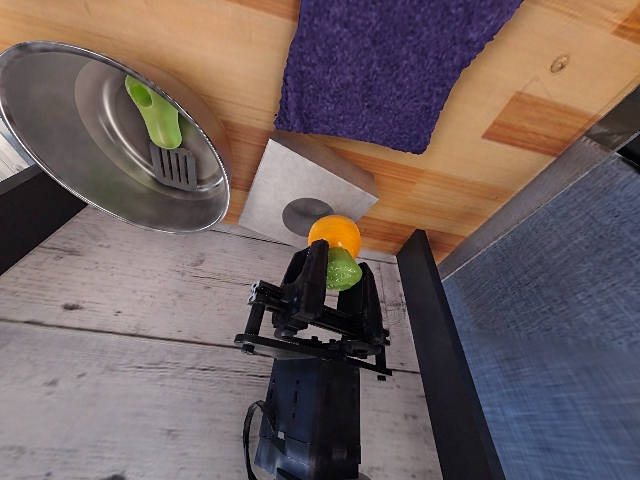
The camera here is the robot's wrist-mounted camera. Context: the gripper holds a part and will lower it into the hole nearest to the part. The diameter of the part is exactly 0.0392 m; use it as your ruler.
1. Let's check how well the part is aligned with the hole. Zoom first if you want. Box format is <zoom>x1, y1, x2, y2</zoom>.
<zoom>240, 130, 440, 330</zoom>
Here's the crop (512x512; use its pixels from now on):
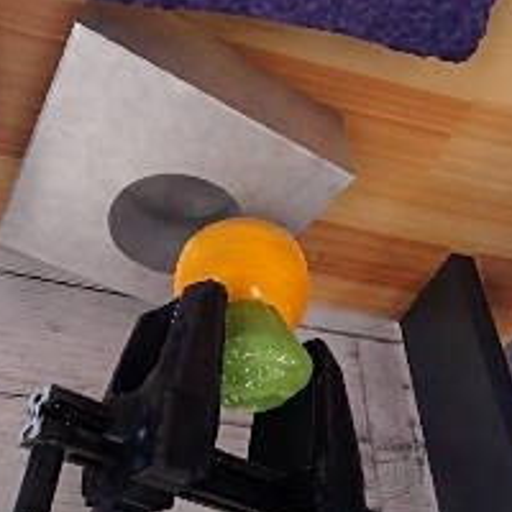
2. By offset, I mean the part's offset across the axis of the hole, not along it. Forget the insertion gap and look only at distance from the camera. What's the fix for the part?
Move it toward the camera.
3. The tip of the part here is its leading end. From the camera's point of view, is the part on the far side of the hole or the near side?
The far side
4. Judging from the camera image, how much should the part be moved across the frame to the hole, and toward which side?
20.4 mm toward the left
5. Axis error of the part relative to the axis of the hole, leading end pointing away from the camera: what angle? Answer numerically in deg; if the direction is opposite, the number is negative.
+5
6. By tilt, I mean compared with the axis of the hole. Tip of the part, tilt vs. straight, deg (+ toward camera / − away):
-5°
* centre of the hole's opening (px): x=176, y=228
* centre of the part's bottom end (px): x=238, y=261
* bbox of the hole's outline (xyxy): [108, 173, 245, 275]
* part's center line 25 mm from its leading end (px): x=245, y=320
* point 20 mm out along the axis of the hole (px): x=170, y=274
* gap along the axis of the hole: 9.5 mm
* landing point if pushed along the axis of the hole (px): x=239, y=240
